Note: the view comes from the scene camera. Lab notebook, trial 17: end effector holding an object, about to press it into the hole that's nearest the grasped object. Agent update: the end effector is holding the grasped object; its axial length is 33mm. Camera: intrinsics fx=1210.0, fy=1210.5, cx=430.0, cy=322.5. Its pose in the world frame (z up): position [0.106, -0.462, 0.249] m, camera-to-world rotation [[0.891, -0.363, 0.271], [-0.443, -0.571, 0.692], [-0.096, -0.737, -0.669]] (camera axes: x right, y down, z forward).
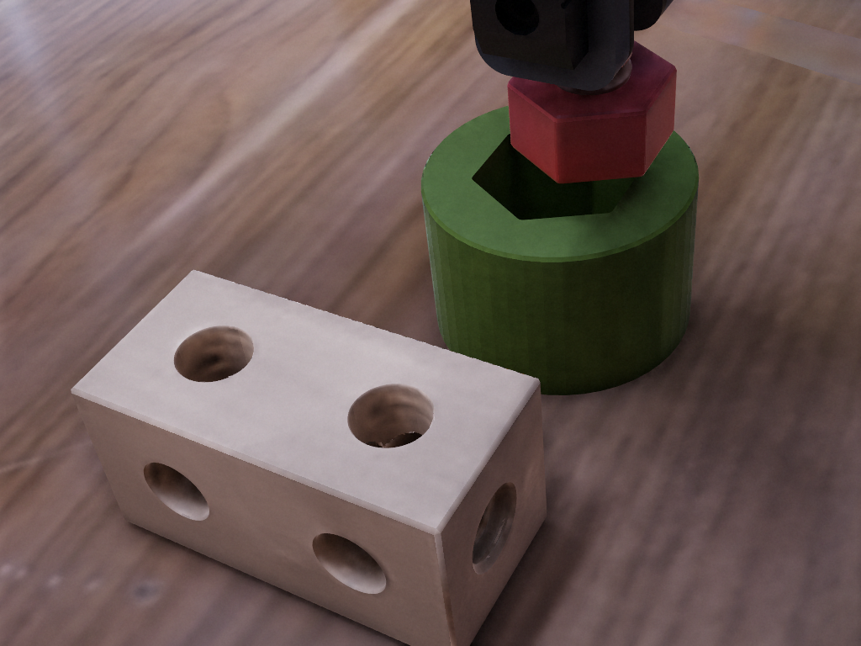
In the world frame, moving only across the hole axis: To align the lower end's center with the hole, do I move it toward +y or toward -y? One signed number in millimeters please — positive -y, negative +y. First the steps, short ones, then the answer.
Move to the right ≈ -5.7 mm, along [0.86, -0.51, 0.00]
Move away from the viewer ≈ 2.9 mm, along [0.51, 0.86, 0.00]
y: -5.7 × -0.51 + 2.9 × 0.86 = 5.4 mm
Answer: -5.4
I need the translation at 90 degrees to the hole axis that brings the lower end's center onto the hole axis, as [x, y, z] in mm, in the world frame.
[-3.4, 5.3, 0.0]
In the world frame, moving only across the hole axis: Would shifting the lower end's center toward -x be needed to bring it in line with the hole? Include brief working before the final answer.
Move to the right ≈ -5.7 mm, along [0.86, -0.51, 0.00]
Move away from the viewer ≈ 2.9 mm, along [0.51, 0.86, 0.00]
x: -5.7 × 0.86 + 2.9 × 0.51 = -3.4 mm
Answer: Yes
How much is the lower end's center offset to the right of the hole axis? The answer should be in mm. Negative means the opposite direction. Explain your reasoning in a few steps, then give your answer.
Lower end at (592, 140), hole at (557, 171)
Gap along the axis ≈ 7.8 mm
Pushed straight in, it lands at (592, 180)
Its miss has a component of 34.5 px to the right
Scale that way ≈ 6.09 px/mm
Offset = 34.5 / 6.09 = 5.7 mm
Answer: 5.7
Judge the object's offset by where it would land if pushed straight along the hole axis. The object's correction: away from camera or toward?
Away from the camera.
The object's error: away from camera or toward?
Toward the camera.
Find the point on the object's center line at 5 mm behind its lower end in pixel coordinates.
(591, 113)
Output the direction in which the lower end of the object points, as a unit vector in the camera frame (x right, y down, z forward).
[0.10, 0.73, 0.68]
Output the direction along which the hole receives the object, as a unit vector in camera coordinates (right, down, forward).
[0.10, 0.74, 0.67]
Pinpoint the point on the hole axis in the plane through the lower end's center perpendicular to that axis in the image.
(556, 131)
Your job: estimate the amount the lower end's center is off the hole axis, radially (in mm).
6.3 mm
